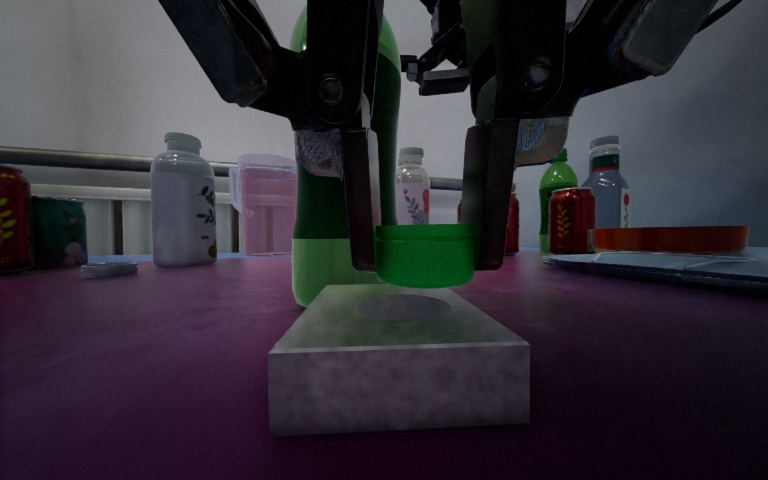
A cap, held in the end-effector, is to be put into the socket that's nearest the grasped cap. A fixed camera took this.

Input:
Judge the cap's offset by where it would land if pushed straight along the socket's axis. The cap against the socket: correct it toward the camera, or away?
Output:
away

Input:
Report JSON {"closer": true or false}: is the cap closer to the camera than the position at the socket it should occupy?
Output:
{"closer": true}

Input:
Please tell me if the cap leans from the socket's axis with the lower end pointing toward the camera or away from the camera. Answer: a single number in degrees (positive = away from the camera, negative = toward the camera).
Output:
1
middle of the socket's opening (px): (403, 305)
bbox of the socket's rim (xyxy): [356, 294, 451, 321]
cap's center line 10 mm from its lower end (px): (423, 246)
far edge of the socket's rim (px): (404, 294)
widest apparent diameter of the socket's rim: 95 px
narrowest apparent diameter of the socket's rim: 27 px
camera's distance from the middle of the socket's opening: 8.4 cm
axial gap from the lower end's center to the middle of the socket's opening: 9.1 mm
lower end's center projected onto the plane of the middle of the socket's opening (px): (423, 309)
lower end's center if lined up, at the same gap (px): (403, 277)
